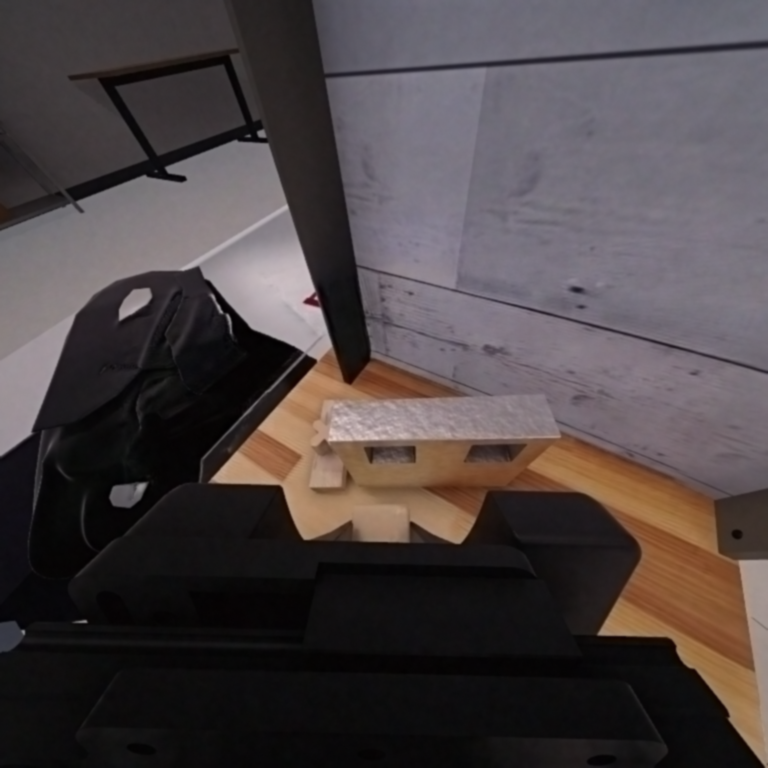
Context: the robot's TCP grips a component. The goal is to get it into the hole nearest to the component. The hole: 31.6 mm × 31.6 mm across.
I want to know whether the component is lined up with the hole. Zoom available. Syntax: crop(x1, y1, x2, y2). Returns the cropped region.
crop(290, 420, 440, 570)
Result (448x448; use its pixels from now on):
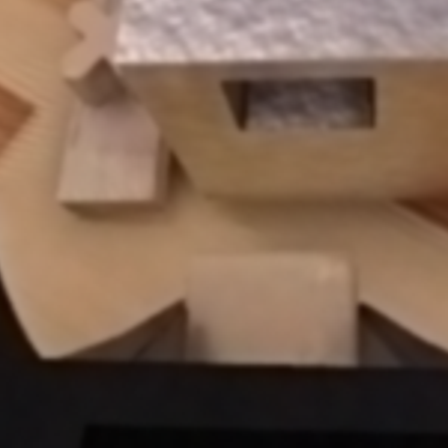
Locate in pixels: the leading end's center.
x=278, y=265
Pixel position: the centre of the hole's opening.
x=302, y=106
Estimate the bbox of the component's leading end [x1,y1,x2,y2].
[187, 248, 356, 280]
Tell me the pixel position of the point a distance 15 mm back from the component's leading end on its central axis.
x=276, y=355
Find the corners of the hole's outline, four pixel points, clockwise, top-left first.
x=218, y=80, x=376, y=77, x=374, y=129, x=239, y=131
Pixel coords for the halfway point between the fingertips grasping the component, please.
x=267, y=321
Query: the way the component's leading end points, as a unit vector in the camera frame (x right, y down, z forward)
[0.02, -0.81, 0.59]
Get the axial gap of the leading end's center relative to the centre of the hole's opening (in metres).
0.031 m
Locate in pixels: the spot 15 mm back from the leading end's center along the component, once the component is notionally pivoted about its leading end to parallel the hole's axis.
x=276, y=355
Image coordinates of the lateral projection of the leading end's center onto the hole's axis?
x=302, y=265
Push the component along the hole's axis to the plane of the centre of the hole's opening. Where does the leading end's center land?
x=280, y=107
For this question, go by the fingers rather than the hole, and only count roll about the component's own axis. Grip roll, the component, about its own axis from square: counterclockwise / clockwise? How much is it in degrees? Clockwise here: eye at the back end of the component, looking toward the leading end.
Counterclockwise, 5°
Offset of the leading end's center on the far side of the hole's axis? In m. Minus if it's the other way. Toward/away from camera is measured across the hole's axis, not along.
0.001
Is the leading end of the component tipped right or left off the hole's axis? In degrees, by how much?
0°
